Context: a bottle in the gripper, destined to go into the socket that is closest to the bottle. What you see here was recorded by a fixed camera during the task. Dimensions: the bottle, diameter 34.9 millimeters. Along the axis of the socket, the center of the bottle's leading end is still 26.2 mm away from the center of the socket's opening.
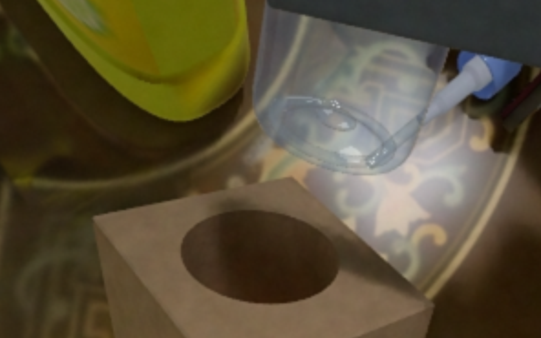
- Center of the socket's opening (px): (262,253)
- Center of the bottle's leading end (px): (332,135)
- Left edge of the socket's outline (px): (181,243)
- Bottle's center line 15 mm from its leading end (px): (349,63)
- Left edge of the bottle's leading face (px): (253,113)
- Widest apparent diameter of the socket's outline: 160 px
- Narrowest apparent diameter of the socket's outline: 93 px
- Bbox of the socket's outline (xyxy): [180, 210, 339, 304]
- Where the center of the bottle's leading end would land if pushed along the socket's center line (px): (319,239)

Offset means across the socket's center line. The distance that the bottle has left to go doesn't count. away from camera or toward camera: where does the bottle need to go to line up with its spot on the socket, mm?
toward camera, 8.9 mm

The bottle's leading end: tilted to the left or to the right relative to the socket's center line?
Left

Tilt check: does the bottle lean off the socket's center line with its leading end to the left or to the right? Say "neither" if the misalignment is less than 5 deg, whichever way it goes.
Left
